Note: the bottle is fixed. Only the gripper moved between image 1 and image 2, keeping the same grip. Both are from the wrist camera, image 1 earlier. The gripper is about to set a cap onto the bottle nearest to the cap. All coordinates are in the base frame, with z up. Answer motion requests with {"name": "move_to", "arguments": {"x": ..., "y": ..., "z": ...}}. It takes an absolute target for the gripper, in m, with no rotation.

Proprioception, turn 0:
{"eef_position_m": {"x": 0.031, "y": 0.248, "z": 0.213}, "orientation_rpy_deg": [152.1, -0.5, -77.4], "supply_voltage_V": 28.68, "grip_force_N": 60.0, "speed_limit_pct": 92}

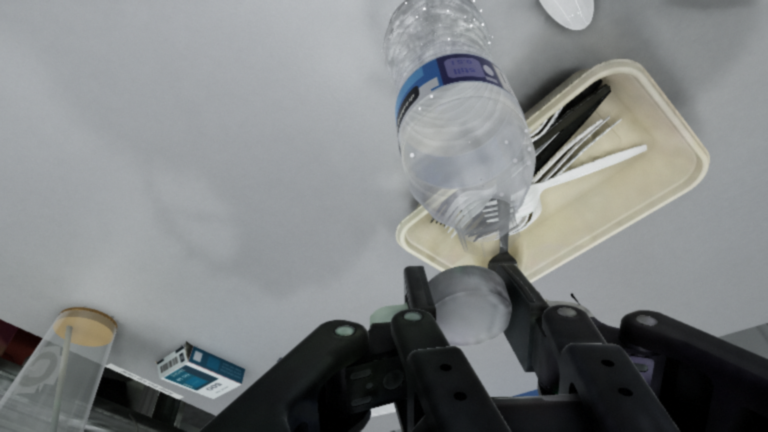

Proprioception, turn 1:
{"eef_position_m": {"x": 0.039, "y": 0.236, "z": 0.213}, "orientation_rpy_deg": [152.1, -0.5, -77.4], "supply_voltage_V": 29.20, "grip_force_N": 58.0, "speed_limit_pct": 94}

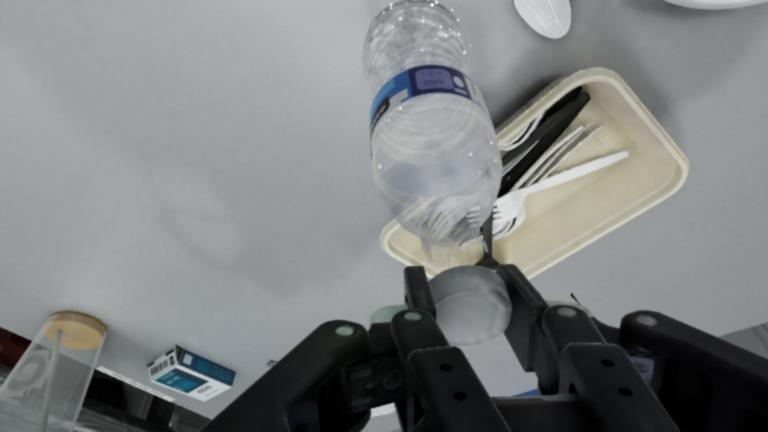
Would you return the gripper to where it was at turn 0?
{"name": "move_to", "arguments": {"x": 0.031, "y": 0.248, "z": 0.213}}

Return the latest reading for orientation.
[152.1, -0.5, -77.4]

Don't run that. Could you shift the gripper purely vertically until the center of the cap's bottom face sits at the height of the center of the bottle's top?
{"name": "move_to", "arguments": {"x": 0.039, "y": 0.236, "z": 0.189}}
